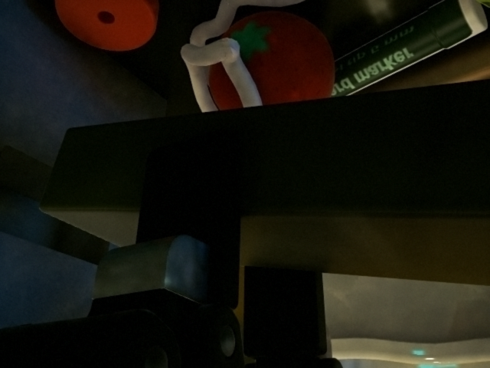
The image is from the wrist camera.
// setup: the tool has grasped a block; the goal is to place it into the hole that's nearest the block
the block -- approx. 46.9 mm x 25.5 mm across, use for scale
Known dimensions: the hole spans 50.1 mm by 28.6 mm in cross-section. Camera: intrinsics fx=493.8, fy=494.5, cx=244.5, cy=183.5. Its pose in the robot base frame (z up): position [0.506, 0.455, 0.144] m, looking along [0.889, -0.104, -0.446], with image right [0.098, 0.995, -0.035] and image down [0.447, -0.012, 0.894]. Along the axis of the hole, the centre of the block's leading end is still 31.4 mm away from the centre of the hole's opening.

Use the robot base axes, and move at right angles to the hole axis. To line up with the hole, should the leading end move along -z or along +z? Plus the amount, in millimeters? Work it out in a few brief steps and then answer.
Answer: Move down in the image ≈ -1.3 mm, along [0.50, 0.27, 0.82]
Move farther from the camera ≈ 5.7 mm, along [0.73, 0.38, -0.57]
z: -1.3 × 0.82 + 5.7 × -0.57 = -4.3 mm
Final answer: -z, 4.3 mm

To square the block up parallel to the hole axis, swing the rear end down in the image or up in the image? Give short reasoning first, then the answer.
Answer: Leading end at (109, 198)
50 mm back along its center line: (246, 198)
If it were straight, that would be at (242, 159)
The difference has a component of 37.9 px down in the image
At about 3.85 px/mm, that's 37.9 / 3.85 = 9.8 mm
Its rear end leans asin(9.8 / 50) = 11° that way, so its leading end points up in the image
Final answer: up

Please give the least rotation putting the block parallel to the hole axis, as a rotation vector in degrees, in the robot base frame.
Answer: [-9, -5, 5]

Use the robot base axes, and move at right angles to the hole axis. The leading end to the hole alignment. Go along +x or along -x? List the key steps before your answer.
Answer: Move down in the image ≈ -1.3 mm, along [0.50, 0.27, 0.82]
Move farther from the camera ≈ 5.7 mm, along [0.73, 0.38, -0.57]
x: -1.3 × 0.5 + 5.7 × 0.73 = 3.5 mm
Final answer: +x

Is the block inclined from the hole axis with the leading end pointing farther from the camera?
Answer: yes

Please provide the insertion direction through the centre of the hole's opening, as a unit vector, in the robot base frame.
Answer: [0.47, -0.88, 0.00]

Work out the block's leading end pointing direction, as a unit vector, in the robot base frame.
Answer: [0.39, -0.90, -0.18]

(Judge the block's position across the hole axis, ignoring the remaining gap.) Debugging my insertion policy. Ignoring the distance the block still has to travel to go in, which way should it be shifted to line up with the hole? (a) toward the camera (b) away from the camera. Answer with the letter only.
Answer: b

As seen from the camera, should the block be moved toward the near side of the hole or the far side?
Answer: far

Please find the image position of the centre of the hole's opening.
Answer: (58, 210)

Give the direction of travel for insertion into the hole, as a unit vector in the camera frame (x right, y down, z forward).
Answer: [-0.83, 0.22, 0.51]

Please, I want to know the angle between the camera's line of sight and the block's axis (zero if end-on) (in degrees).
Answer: 43°

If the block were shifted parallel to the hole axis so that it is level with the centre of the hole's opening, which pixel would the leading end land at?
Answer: (46, 217)

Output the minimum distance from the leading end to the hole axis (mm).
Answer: 5.9 mm
